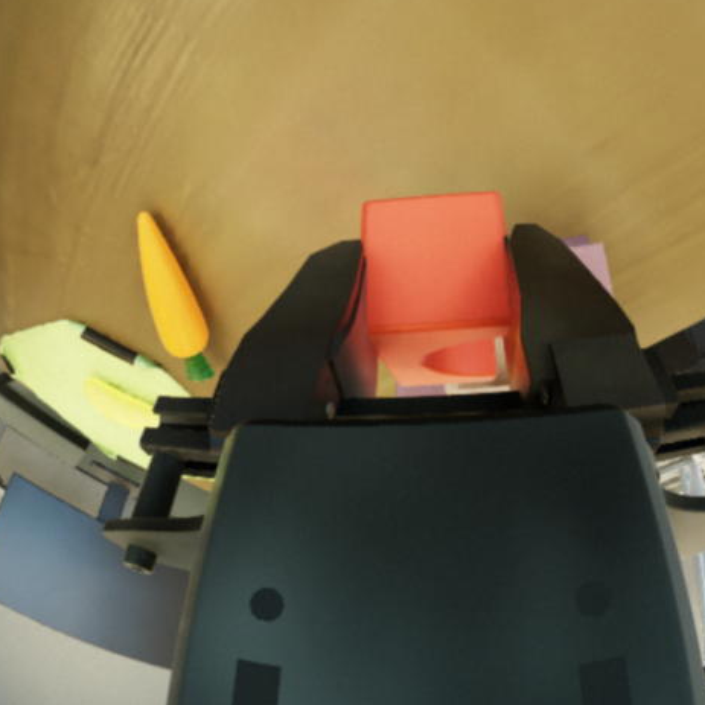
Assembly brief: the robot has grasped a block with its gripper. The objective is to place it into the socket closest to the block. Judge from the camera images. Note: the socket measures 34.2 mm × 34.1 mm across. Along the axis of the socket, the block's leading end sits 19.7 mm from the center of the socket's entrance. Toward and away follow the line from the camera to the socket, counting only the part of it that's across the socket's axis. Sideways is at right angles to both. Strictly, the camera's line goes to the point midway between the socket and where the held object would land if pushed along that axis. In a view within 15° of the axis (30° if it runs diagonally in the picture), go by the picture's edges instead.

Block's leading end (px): x=444, y=338
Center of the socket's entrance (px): x=495, y=339
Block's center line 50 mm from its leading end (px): x=432, y=273
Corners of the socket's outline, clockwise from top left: x=446, y=300, x=537, y=289, x=547, y=381, x=450, y=390
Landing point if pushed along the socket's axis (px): x=456, y=353
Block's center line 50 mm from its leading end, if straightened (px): x=397, y=276

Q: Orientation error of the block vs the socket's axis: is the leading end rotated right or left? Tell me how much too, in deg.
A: Left, 8.0°

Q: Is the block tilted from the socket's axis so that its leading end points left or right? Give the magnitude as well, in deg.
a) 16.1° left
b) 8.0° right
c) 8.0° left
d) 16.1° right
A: c

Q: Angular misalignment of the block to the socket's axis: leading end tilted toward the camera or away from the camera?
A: Away

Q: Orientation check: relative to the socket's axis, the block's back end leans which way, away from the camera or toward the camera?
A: Toward
